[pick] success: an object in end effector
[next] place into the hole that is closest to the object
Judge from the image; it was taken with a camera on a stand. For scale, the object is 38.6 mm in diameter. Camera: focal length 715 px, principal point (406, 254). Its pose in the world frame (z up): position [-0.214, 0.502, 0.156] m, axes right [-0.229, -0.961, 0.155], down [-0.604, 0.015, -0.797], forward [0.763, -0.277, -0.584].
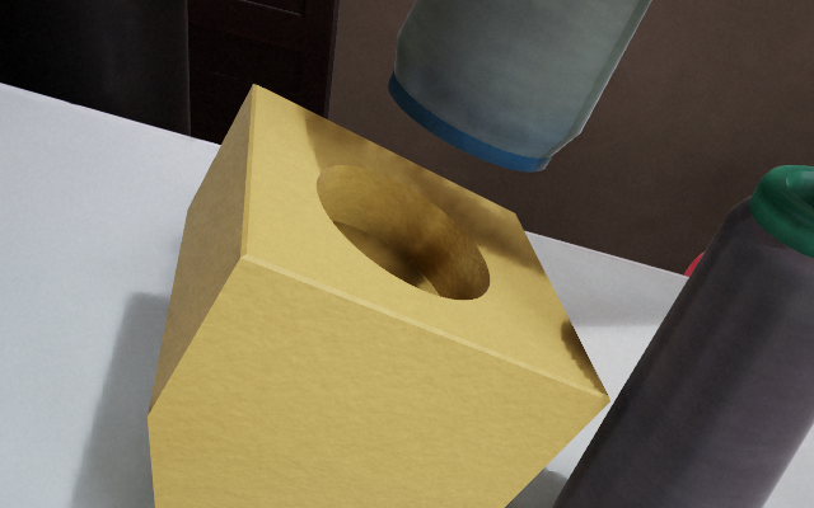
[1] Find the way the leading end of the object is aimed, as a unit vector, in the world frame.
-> [-0.01, 0.28, -0.96]
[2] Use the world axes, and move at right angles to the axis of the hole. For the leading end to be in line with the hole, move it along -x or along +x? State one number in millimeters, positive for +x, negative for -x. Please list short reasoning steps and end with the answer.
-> Move right ≈ 2.0 mm, along [-0.51, -0.79, -0.34]
Move to the far side ≈ -3.1 mm, along [0.86, -0.47, -0.21]
x: 2.0 × -0.51 + -3.1 × 0.86 = -3.7 mm
Answer: -3.7
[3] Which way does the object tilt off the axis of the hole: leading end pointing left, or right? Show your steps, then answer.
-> Leading end at (469, 121)
20 mm back along its center line: (520, 25)
If it were straight, that would be at (531, 31)
The difference has a component of 12.4 px left
At about 5.54 px/mm, that's 12.4 / 5.54 = 2.2 mm
Its rear end leans asin(2.2 / 20) = 6° that way, so its leading end points right
Answer: Right
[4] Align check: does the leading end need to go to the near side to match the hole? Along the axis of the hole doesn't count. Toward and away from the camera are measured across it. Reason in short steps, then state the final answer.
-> Leading end at (469, 121), hole at (406, 228)
Gap along the axis ≈ 24.8 mm
Pushed straight in, it lands at (401, 218)
Its miss has a component of 5.9 px to the far side
Scale that way ≈ 1.92 px/mm
Offset = 5.9 / 1.92 = 3.1 mm
Answer: Yes
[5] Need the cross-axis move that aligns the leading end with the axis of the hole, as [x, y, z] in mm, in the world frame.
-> [-3.7, -0.1, -0.1]
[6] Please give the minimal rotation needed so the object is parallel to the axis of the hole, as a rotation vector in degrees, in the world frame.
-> [7, -1, 0]
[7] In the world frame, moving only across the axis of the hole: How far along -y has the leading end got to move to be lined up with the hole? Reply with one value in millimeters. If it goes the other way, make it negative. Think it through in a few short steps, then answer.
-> Move right ≈ 2.0 mm, along [-0.51, -0.79, -0.34]
Move to the far side ≈ -3.1 mm, along [0.86, -0.47, -0.21]
y: 2.0 × -0.79 + -3.1 × -0.47 = -0.1 mm
Answer: 0.1
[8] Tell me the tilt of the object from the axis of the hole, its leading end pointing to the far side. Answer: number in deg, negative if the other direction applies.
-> 3
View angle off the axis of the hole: 67°
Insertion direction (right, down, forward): [-0.53, 0.74, 0.42]
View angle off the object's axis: 73°
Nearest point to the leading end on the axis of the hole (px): (475, 130)
